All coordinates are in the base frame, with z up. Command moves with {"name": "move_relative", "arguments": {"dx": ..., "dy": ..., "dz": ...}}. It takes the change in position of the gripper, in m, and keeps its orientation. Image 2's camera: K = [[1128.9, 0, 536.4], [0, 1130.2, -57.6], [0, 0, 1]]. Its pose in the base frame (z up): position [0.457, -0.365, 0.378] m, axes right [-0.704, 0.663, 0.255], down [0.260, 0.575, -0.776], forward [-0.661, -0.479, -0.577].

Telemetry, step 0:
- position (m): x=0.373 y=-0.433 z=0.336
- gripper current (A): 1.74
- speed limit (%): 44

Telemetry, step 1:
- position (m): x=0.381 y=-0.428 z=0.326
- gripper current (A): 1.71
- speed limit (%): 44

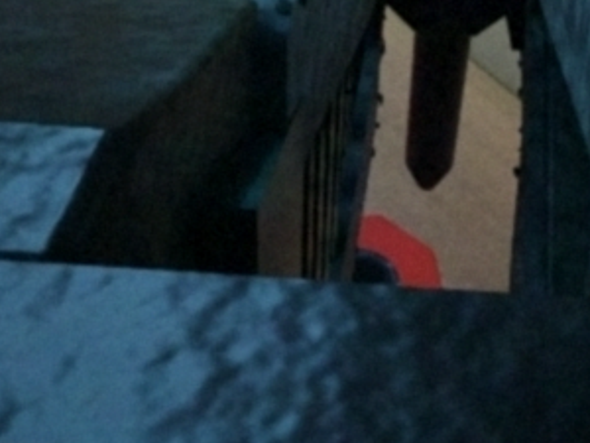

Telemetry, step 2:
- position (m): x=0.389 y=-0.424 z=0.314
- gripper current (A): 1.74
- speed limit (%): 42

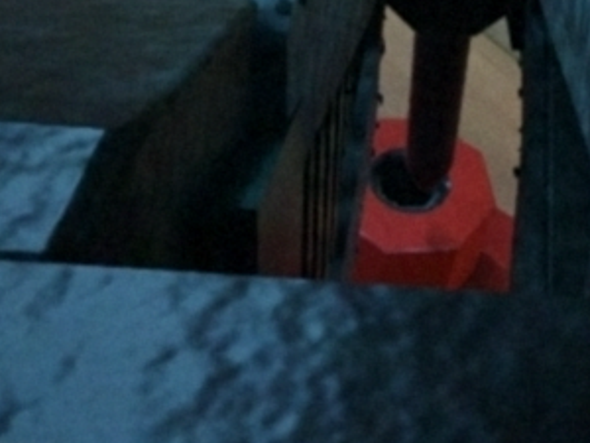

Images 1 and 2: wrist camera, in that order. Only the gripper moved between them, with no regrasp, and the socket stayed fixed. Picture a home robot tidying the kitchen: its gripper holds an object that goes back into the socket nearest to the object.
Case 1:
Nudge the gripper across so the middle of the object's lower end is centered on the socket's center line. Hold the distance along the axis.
{"name": "move_relative", "arguments": {"dx": -0.002, "dy": -0.004, "dz": 0.000}}
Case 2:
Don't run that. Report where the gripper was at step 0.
x=0.373 y=-0.433 z=0.336
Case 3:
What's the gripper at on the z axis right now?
0.314
